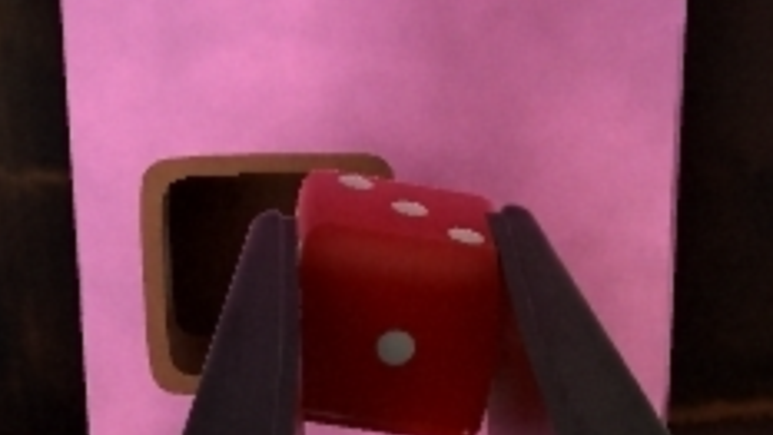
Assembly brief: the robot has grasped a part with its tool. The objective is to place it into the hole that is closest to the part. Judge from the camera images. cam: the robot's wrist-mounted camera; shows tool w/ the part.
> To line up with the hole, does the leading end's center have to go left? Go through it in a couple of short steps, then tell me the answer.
Leading end at [383, 263], hole at [271, 276]
Gap along the axis ≈ 10.0 mm
Pushed straight in, it lands at [375, 223]
Its miss has a component of 108.9 px right
Scale that way ≈ 12.27 px/mm
Offset = 108.9 / 12.27 = 8.9 mm
Answer: yes
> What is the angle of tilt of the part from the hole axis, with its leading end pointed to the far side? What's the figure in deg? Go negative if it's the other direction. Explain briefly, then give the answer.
If it were straight, the part would be seen about 19° from end-on
It's seen about 22° from end-on
Its back end leans 22 - 19 = 3° to the far side, so its leading end points to the near side
Answer: -3
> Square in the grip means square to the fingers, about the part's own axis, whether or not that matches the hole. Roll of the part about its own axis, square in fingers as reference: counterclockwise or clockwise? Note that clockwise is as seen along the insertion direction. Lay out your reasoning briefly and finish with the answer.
Across its leading end, its midline runs from [288, 248] to [477, 279]
Square in the fingers, that would run from [286, 267] to [479, 260]
So it's rolled about 12° clockwise
Answer: clockwise
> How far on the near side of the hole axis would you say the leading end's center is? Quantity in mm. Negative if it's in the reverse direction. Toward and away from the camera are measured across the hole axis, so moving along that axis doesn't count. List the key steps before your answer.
Leading end at [383, 263], hole at [271, 276]
Gap along the axis ≈ 10.0 mm
Pushed straight in, it lands at [375, 223]
Its miss has a component of 41.9 px to the near side
Scale that way ≈ 11.63 px/mm
Offset = 41.9 / 11.63 = 3.6 mm
Answer: 3.6
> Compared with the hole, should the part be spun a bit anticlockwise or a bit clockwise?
anticlockwise
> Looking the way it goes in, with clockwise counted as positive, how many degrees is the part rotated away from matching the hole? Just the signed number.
+11
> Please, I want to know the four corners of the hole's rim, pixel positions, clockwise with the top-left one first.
[158, 176], [376, 170], [378, 371], [168, 378]
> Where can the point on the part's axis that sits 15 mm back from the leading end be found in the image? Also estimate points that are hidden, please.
[395, 347]
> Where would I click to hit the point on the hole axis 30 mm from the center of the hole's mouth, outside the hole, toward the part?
[272, 429]
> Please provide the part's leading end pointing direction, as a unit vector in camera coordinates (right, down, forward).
[-0.07, -0.35, 0.93]
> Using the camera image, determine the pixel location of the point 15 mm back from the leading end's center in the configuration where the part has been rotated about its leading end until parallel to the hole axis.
[397, 336]
